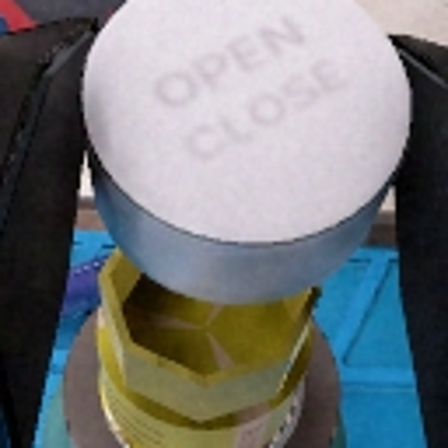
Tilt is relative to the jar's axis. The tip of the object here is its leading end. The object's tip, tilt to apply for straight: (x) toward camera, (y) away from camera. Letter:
x
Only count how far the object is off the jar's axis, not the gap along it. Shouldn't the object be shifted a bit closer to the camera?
Yes
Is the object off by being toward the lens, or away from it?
Away from the lens, 4.2 mm.
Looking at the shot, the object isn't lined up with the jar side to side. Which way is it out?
Right
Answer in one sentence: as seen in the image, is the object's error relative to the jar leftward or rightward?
Its error is rightward.
